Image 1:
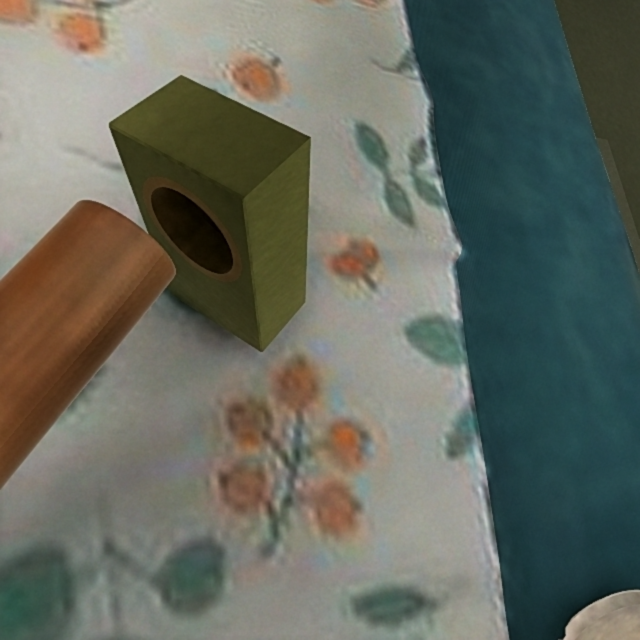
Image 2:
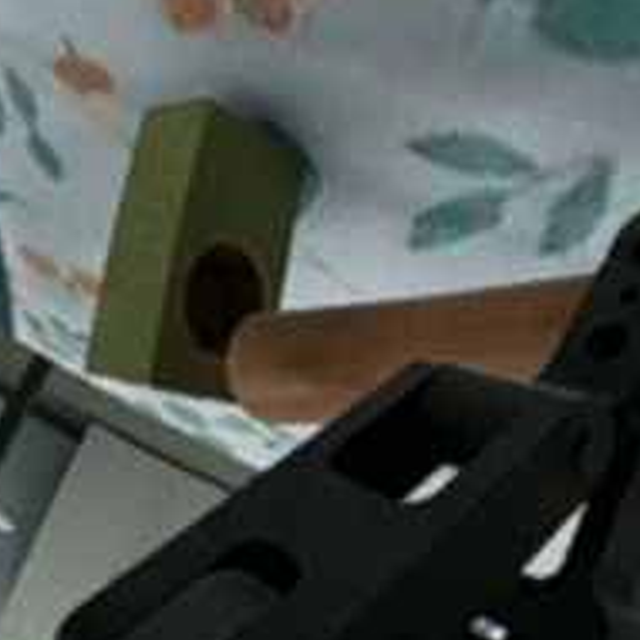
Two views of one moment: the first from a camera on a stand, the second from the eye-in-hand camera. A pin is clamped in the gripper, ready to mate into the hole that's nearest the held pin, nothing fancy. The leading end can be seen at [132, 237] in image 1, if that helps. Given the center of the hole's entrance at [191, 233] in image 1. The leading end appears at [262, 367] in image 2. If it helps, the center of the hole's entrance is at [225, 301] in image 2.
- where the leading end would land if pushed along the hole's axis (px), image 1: [186, 192]
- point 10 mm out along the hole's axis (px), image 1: [166, 255]
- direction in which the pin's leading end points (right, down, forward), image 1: [0.48, -0.78, 0.40]
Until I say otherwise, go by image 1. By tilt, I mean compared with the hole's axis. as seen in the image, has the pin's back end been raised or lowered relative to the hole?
it's been lowered.
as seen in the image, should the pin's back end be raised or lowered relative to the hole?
it should be raised.
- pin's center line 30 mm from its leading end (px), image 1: [41, 341]
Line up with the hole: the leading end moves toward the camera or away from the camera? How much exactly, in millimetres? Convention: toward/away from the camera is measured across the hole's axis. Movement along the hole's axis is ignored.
away, 14 mm
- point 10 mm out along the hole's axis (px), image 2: [253, 302]
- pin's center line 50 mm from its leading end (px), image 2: [436, 355]
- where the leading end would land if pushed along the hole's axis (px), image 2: [209, 362]
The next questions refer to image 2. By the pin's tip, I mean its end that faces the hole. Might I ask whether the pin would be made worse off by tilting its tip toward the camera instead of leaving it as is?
No
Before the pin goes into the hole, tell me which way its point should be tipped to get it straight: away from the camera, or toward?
Toward
